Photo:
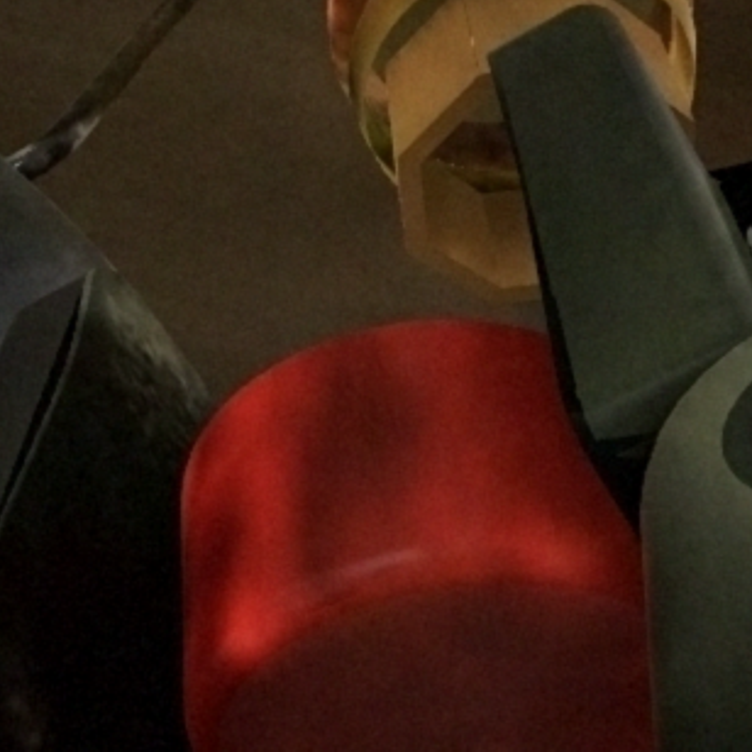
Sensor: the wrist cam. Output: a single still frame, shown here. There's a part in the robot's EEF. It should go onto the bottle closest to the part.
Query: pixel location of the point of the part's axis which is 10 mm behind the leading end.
(451, 660)

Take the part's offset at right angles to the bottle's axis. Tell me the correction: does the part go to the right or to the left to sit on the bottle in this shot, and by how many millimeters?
To the right, 9.9 millimeters

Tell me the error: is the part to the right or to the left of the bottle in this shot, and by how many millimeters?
To the left, 9.9 millimeters

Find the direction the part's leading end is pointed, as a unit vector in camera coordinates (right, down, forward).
[-0.11, -0.66, 0.74]

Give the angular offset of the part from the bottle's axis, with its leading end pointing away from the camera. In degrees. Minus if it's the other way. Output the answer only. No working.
-2

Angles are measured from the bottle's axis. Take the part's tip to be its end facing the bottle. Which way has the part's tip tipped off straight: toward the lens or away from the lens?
Toward the lens, by 2°.

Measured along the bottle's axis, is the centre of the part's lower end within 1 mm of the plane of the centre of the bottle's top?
no

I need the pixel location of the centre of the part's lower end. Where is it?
(424, 491)

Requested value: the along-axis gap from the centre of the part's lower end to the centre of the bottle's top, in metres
0.0230 m

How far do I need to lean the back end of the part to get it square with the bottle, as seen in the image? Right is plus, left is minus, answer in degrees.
-2°

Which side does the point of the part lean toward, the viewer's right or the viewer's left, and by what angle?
The viewer's left, 2°

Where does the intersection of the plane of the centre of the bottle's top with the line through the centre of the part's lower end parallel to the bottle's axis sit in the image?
(390, 210)

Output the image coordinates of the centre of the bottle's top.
(547, 190)

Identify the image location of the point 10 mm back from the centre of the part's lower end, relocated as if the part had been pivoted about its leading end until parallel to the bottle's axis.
(445, 658)
